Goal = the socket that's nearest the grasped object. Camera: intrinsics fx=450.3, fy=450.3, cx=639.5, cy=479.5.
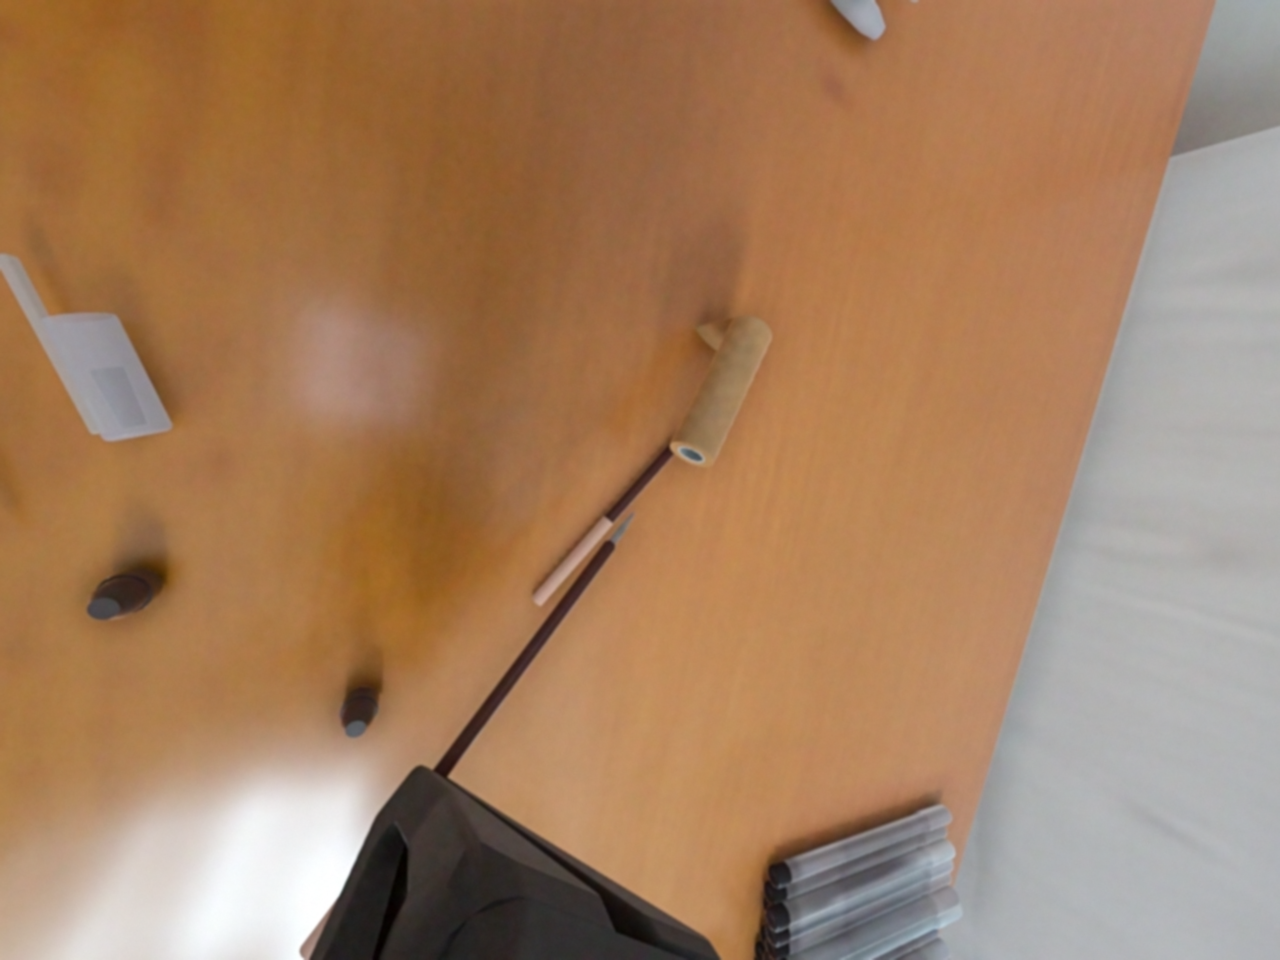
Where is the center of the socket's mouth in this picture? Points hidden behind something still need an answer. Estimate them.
x=691, y=454
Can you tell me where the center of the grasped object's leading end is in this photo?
x=634, y=511
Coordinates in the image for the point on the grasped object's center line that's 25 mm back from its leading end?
x=581, y=583
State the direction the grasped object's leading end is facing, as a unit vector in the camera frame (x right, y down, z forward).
[0.58, -0.76, 0.28]
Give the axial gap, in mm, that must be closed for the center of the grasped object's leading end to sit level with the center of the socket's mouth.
19 mm
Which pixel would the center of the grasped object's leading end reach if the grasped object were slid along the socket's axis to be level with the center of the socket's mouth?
x=663, y=455
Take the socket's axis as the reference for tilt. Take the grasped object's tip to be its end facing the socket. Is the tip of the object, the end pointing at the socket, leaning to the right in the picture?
Yes
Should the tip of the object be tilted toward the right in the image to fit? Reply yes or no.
no
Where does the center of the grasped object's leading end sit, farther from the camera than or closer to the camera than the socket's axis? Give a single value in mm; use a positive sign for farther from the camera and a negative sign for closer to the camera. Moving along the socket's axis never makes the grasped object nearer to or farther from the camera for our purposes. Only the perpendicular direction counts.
10
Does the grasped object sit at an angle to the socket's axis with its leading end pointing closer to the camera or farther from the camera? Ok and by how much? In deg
1° farther
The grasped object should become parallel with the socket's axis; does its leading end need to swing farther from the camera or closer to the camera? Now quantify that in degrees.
1° closer
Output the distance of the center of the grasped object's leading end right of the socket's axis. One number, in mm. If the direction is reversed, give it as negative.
-7
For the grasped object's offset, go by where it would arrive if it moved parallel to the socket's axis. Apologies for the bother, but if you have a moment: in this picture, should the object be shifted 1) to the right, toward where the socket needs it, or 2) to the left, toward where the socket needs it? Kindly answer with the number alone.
1
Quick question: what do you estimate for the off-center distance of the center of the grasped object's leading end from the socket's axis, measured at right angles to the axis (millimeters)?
13
